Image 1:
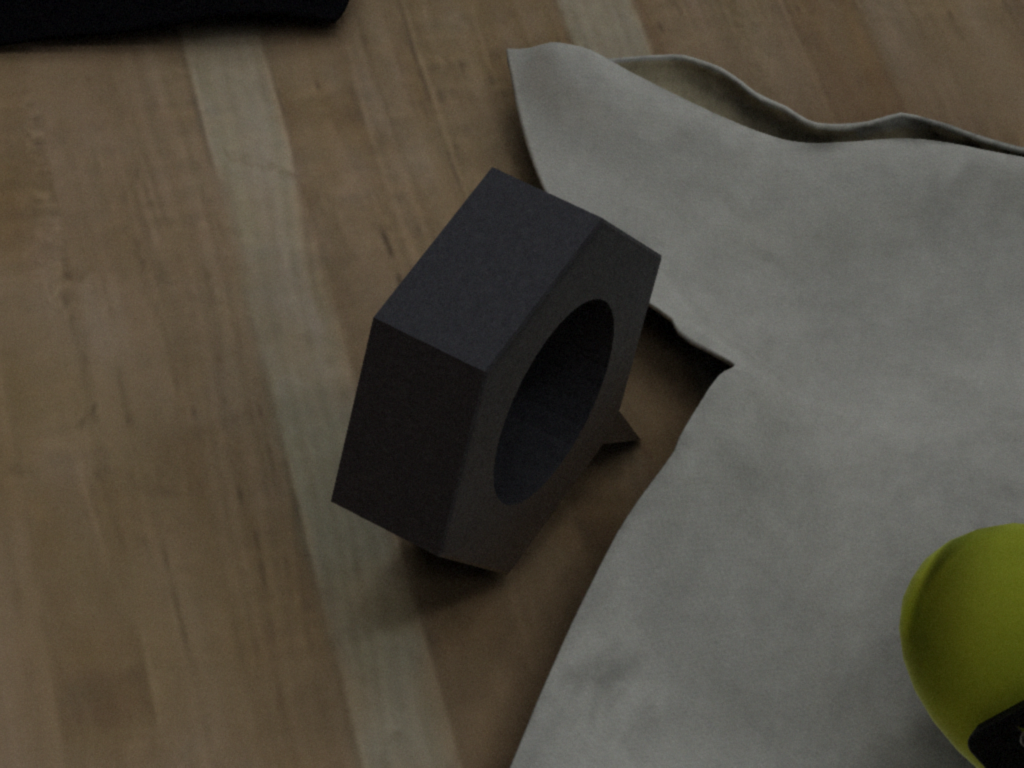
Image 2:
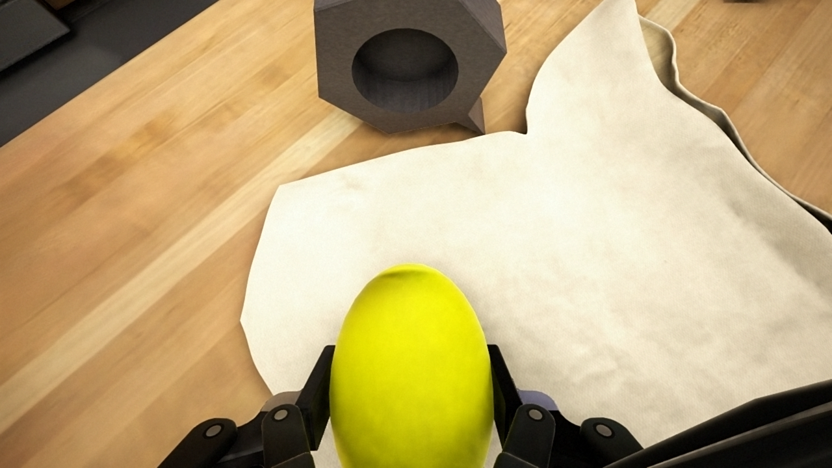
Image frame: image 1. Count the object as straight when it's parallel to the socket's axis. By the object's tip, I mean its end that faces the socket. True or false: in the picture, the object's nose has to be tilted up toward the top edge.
False

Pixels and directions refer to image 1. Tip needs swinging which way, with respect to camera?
Away from the camera.

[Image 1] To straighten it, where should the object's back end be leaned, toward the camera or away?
It should be leaned toward the camera.

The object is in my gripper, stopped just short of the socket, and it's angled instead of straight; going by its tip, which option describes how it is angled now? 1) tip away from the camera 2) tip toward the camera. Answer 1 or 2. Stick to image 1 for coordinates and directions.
2
